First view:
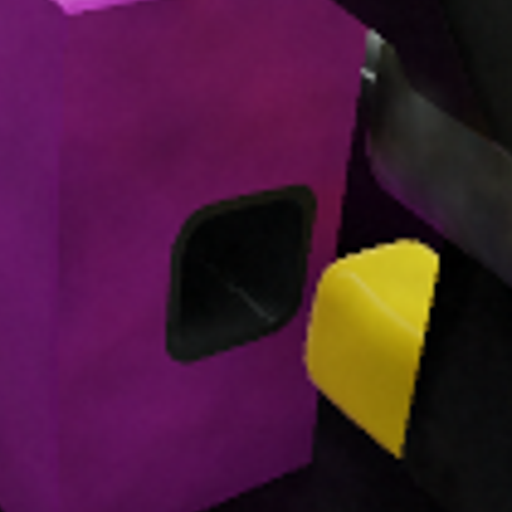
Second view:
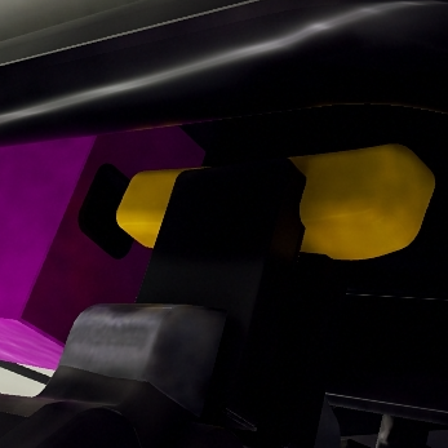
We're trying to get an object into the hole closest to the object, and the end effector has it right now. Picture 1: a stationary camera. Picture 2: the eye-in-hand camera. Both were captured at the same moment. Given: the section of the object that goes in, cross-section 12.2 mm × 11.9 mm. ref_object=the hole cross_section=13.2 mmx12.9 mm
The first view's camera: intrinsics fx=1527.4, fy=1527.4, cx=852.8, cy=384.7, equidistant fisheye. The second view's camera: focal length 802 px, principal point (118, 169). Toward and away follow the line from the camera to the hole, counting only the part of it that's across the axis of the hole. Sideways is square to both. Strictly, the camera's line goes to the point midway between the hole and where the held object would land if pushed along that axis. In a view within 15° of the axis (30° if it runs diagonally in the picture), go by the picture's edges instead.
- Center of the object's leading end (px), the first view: (346, 295)
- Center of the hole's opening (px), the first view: (240, 273)
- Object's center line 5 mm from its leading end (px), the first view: (384, 325)
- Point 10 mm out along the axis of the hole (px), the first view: (310, 331)
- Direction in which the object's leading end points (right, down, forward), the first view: [-0.79, -0.51, 0.34]
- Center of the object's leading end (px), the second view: (134, 211)
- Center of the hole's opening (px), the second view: (113, 211)
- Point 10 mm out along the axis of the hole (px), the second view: (151, 210)
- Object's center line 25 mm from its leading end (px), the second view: (246, 207)
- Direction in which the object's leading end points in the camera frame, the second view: [-0.70, 0.06, 0.71]
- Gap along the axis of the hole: 9.8 mm
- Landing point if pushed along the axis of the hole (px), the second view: (97, 212)
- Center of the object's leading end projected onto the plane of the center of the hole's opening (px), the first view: (276, 240)

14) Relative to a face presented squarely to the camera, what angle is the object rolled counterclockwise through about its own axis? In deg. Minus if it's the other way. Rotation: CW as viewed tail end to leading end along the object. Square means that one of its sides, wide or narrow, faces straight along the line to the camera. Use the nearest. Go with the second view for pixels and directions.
-33

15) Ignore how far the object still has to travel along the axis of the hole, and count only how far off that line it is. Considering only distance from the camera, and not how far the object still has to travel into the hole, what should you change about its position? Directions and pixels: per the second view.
Move it farther from the camera

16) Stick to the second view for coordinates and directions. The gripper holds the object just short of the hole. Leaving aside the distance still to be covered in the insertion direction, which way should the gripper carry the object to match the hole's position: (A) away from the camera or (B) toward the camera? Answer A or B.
A
